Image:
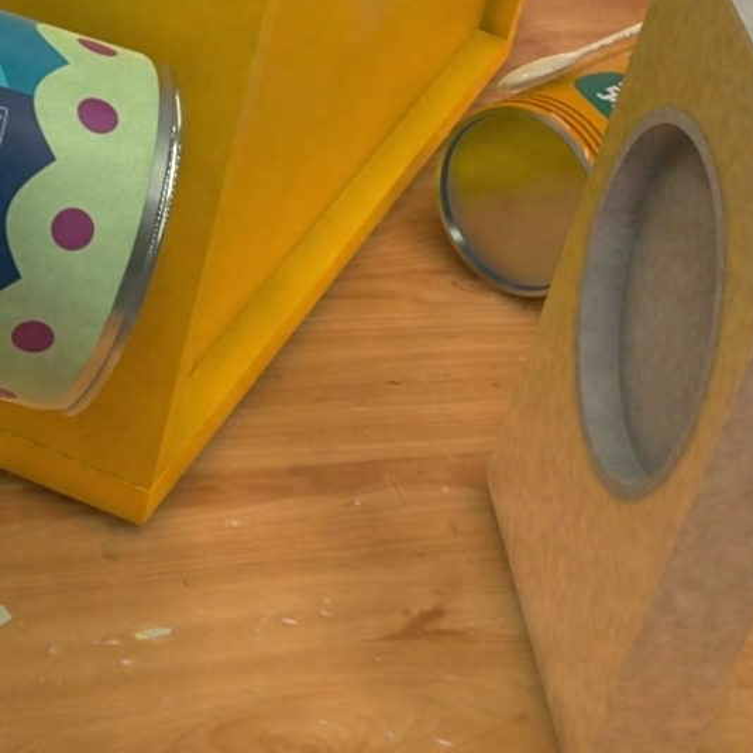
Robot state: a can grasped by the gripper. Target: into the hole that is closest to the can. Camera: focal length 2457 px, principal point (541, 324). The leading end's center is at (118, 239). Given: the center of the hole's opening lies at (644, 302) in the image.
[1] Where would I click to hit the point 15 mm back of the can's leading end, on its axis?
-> (56, 221)

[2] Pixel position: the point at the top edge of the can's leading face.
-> (168, 64)

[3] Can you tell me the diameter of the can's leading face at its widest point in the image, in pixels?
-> 364

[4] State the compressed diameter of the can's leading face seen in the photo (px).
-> 82

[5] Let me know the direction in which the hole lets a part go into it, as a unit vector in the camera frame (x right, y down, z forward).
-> [0.94, 0.11, 0.32]

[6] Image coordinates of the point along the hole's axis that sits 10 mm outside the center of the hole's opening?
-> (606, 298)

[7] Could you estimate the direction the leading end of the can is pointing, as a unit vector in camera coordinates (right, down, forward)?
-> [0.88, 0.26, 0.39]

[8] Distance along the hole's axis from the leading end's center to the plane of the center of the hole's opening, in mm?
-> 131.0 mm

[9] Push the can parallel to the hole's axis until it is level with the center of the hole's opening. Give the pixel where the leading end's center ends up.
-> (645, 301)

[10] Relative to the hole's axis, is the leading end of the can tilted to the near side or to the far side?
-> Far side

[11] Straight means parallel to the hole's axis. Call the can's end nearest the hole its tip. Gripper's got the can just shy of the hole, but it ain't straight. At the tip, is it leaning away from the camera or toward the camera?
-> Away

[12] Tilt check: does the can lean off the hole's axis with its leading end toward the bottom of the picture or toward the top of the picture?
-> Down

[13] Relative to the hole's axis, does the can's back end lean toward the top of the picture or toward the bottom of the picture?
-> Up
